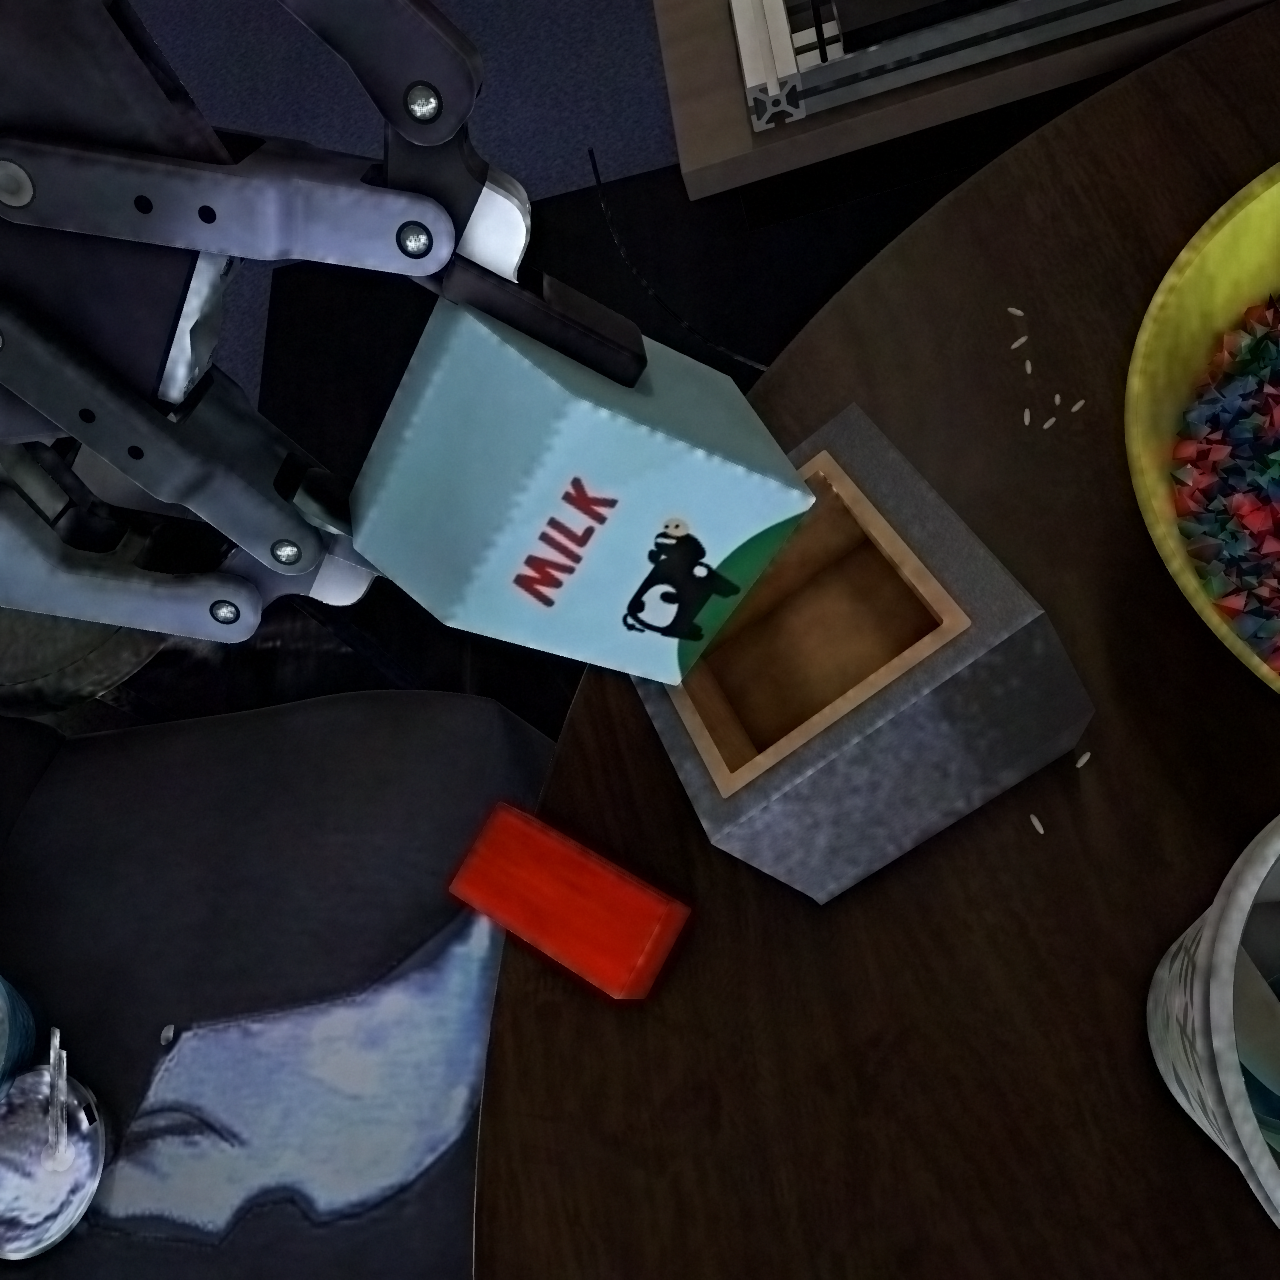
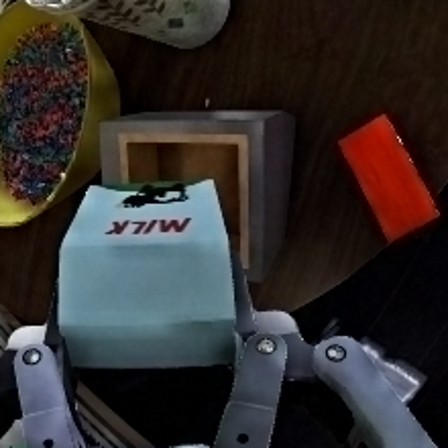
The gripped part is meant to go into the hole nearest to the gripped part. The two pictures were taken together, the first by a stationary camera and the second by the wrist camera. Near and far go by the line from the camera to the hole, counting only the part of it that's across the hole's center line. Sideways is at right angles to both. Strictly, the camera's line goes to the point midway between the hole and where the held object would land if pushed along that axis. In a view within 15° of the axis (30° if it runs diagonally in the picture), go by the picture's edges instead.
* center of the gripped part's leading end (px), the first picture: (704, 528)
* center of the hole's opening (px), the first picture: (777, 614)
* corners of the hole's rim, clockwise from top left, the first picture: (641, 607), (820, 467), (944, 622), (729, 775)
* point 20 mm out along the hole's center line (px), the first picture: (738, 575)
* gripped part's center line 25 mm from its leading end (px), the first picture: (608, 493)
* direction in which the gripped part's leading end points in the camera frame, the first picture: [0.83, 0.23, 0.51]
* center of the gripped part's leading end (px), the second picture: (155, 237)
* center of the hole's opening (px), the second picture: (182, 200)
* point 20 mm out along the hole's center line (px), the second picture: (165, 212)
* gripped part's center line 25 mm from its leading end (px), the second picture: (153, 266)
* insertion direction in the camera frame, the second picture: [0.35, -0.16, 0.92]
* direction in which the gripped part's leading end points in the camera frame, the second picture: [-0.05, -0.28, 0.96]
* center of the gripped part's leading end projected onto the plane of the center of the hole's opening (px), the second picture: (181, 217)
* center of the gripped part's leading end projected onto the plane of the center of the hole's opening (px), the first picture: (763, 588)
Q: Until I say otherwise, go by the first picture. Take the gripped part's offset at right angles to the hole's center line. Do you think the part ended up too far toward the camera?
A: No
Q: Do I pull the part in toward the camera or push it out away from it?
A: Pull it in toward the camera, 8.3 mm.
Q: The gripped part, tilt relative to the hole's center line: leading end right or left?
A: right
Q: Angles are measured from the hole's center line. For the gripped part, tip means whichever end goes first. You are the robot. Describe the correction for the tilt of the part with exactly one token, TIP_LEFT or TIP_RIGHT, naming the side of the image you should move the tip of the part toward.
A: TIP_LEFT
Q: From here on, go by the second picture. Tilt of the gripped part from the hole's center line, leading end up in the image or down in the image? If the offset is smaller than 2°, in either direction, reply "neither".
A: up
